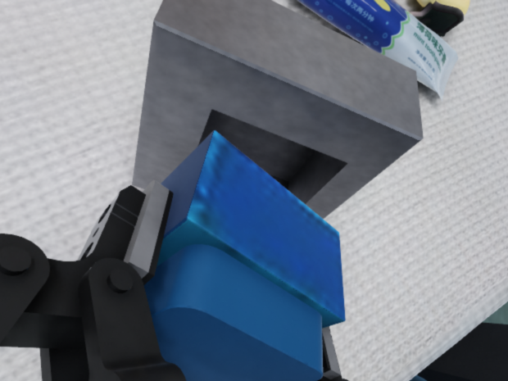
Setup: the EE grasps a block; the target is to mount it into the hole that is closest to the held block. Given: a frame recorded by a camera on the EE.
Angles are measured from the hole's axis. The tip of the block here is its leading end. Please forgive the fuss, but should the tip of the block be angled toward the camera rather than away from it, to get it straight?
Yes

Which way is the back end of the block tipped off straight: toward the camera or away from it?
The back end is tipped toward the camera.

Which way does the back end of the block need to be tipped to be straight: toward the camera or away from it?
The back end needs to be tipped away from the camera.

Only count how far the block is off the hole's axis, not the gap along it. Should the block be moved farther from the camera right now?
Yes

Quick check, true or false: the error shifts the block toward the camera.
True

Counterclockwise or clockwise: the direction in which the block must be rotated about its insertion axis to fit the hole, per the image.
counterclockwise

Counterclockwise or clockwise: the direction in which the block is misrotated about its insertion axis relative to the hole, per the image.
clockwise

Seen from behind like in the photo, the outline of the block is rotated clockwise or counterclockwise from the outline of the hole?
clockwise

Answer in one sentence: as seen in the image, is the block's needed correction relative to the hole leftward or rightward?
Its needed correction is rightward.
